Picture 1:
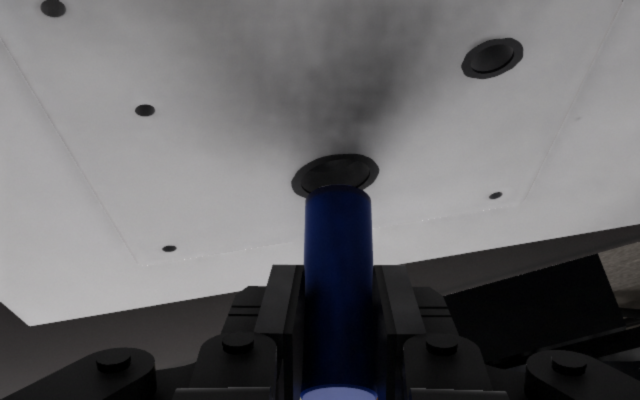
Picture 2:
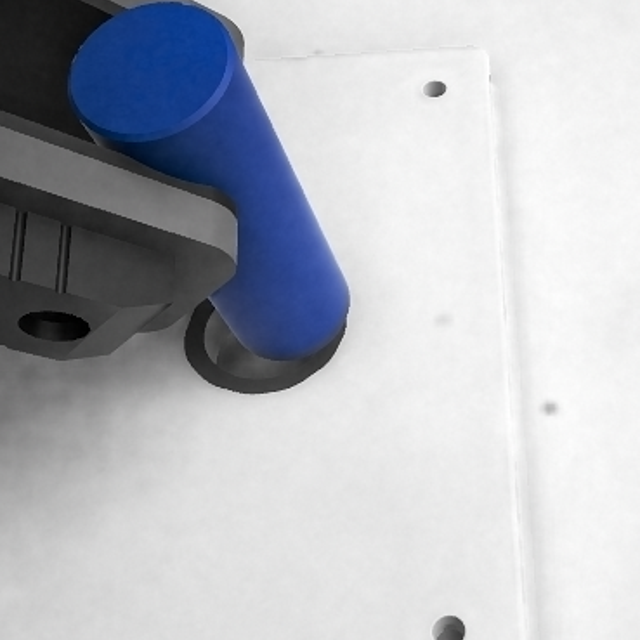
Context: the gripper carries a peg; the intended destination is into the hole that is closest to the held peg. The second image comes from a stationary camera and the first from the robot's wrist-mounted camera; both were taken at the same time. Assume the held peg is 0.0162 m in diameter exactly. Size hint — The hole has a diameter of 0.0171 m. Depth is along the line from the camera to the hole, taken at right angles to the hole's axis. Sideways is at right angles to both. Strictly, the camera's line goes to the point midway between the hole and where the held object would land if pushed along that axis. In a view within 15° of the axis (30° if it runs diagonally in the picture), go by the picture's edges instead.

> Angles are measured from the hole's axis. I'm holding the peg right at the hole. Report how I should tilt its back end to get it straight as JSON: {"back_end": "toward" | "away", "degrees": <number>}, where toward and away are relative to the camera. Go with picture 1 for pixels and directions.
{"back_end": "away", "degrees": 5}

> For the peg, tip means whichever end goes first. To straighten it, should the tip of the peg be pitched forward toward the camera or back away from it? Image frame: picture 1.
The tip should be pitched forward toward the camera.

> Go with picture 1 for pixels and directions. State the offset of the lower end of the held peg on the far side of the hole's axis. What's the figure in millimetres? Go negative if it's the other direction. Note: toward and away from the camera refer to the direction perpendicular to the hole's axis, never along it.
4

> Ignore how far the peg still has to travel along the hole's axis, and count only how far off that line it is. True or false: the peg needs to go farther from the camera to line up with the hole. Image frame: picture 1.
False

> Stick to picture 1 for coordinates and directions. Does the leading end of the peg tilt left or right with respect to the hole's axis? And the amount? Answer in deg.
10° right

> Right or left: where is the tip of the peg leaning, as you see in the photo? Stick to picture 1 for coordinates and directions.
right
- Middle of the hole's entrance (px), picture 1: [335, 178]
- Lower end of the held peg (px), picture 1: [338, 201]
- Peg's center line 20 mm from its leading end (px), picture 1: [338, 274]
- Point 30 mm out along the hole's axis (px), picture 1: [359, 292]
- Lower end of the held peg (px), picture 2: [290, 307]
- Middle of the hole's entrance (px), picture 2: [266, 327]
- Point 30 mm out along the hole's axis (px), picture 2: [210, 167]
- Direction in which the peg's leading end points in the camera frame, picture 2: [0.11, 0.38, 0.92]
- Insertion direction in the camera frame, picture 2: [0.04, 0.55, 0.83]
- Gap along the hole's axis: 4 mm
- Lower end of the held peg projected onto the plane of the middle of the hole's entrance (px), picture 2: [296, 325]
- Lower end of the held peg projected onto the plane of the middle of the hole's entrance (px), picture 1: [335, 187]

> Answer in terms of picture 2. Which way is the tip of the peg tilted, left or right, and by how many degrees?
Right, 7 degrees

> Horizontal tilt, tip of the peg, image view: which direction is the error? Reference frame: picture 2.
Right
